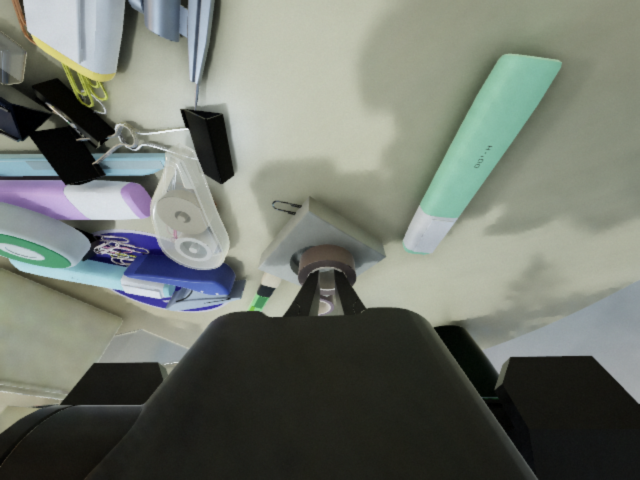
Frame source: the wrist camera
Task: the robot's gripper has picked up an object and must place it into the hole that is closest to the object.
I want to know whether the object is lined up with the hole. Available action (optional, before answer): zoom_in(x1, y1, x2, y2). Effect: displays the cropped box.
zoom_in(260, 190, 400, 330)
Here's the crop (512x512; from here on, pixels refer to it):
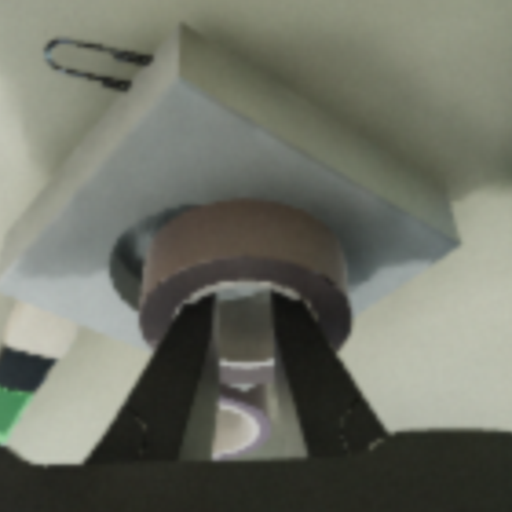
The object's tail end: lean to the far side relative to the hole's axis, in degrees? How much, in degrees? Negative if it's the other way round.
-1
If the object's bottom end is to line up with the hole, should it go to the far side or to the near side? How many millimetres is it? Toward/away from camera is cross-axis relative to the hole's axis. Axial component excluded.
Far side, 3 mm
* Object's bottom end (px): [244, 268]
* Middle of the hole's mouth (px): [209, 274]
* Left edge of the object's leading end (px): [145, 267]
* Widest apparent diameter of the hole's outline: 201 px
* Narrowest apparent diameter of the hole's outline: 127 px
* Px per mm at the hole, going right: 4.7
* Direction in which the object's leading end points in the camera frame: [0.02, -0.69, 0.73]
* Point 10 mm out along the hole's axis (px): [209, 313]
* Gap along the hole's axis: 1 mm
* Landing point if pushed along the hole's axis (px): [244, 263]
